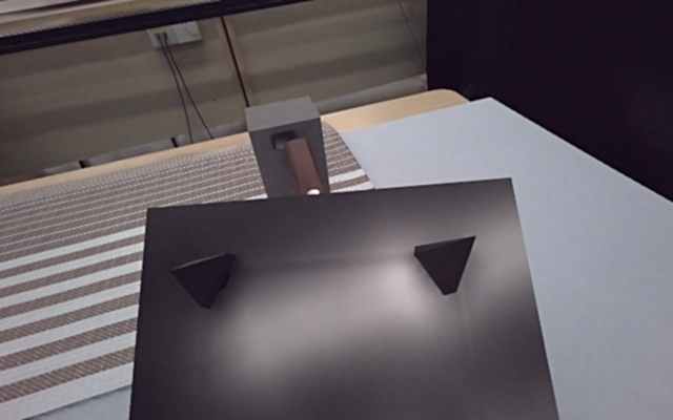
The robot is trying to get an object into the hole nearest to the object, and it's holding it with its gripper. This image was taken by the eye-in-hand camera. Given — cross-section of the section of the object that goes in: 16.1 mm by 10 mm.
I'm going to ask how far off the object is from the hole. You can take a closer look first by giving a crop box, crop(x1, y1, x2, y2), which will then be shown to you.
crop(230, 80, 340, 190)
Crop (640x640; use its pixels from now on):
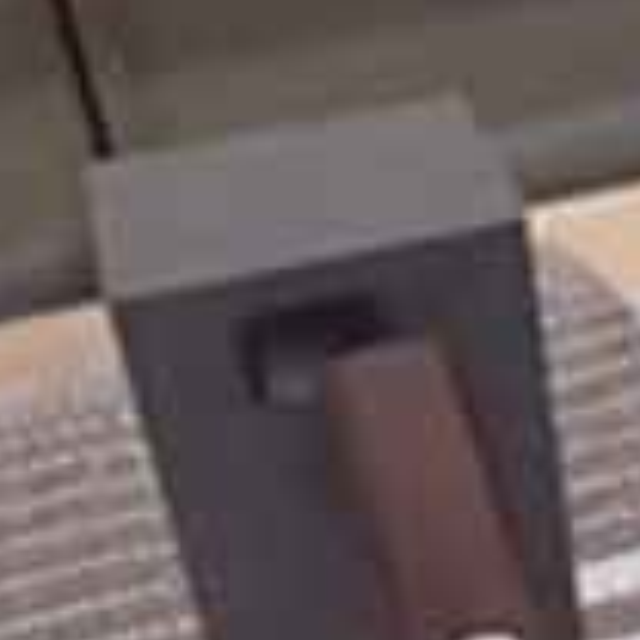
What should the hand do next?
Shift the object 5.9 mm to the left. Then slide it straight in.
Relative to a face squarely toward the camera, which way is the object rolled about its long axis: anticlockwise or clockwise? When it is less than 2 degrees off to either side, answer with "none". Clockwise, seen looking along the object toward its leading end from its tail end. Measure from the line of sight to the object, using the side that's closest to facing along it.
Clockwise
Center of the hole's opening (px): (320, 349)
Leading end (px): (385, 379)
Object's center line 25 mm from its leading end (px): (423, 494)
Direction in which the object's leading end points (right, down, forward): [-0.25, -0.62, 0.74]
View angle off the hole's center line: 27 degrees
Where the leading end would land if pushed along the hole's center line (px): (368, 334)
